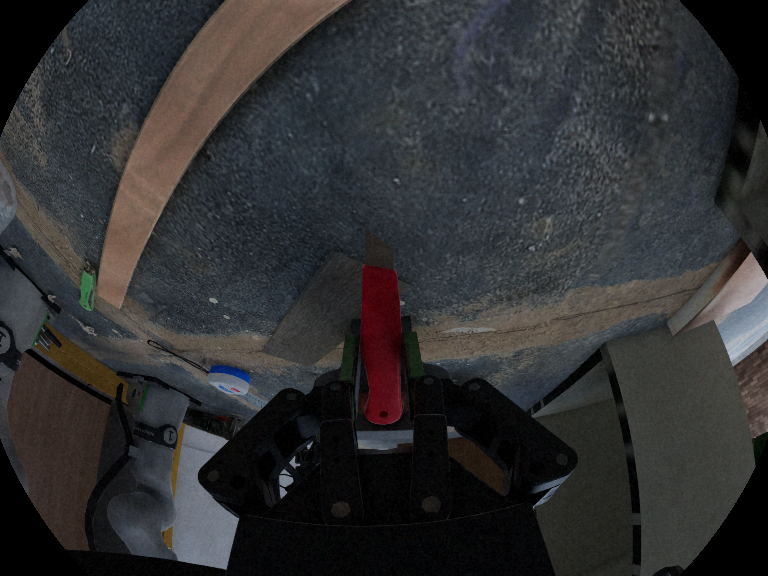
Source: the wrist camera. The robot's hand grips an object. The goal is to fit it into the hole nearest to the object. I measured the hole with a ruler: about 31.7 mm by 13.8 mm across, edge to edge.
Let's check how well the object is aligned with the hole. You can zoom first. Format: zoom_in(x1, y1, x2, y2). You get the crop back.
zoom_in(300, 280, 470, 450)
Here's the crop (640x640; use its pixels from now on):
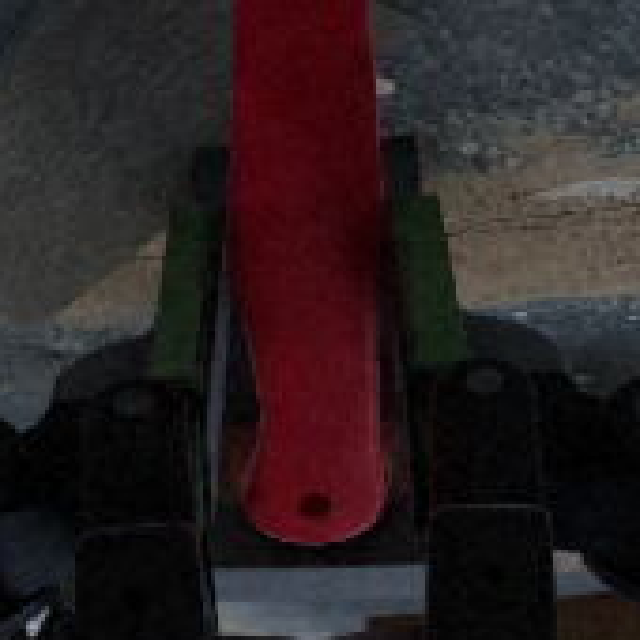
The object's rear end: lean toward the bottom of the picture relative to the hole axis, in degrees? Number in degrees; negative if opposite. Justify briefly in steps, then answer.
Leading end at (315, 531)
50 mm back along its center line: (307, 354)
If it were straight, that would be at (305, 469)
The difference has a component of 123.3 px toward the top of the picture
At about 6.03 px/mm, that's 123.3 / 6.03 = 20.4 mm
Its rear end leans asin(20.4 / 50) = 24° that way, so its leading end points toward the bottom of the picture
Final answer: -24
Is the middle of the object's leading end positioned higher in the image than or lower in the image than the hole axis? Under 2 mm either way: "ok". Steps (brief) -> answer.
Leading end at (315, 531), hole at (311, 462)
Gap along the axis ≈ 0.9 mm
Pushed straight in, it lands at (315, 532)
Its miss has a component of 70.2 px toward the bottom of the picture
Scale that way ≈ 4.84 px/mm
Offset = 70.2 / 4.84 = 14.5 mm
Final answer: lower
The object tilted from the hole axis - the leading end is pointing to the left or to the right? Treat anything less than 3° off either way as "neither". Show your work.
Leading end at (315, 531)
50 mm back along its center line: (307, 354)
If it were straight, that would be at (305, 469)
The difference has a component of 0.6 px to the right
At about 6.45 px/mm, that's 0.6 / 6.45 = 0.1 mm
Its rear end leans asin(0.1 / 50) = 0° that way
Final answer: neither
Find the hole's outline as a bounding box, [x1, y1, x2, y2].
[231, 427, 393, 496]
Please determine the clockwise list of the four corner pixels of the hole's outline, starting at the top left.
(232, 431), (390, 427), (393, 492), (231, 496)
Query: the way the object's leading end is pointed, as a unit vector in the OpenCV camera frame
[0.02, 0.88, 0.47]
